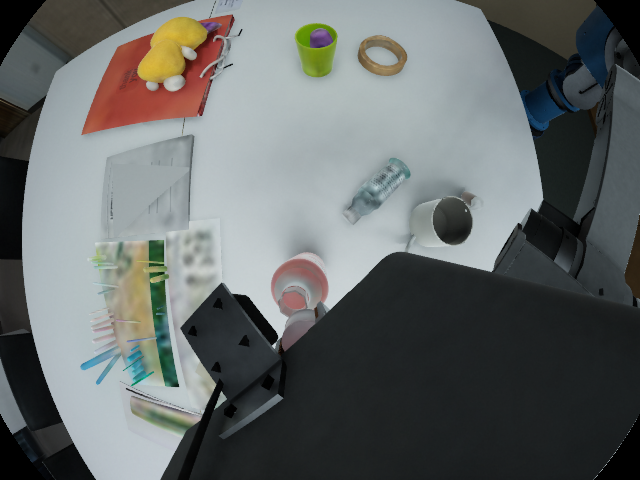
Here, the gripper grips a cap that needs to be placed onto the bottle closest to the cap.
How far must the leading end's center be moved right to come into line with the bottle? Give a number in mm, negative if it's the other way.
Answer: -15.5

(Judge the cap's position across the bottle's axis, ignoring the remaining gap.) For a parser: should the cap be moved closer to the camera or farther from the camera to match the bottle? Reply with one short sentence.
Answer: It should be moved closer to the camera.

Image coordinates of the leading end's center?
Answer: (307, 330)

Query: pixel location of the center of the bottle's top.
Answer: (292, 304)

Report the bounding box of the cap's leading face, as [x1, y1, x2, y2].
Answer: [284, 308, 330, 351]

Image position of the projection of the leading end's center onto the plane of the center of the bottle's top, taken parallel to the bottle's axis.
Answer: (309, 317)

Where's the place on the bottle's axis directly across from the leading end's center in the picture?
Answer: (287, 315)
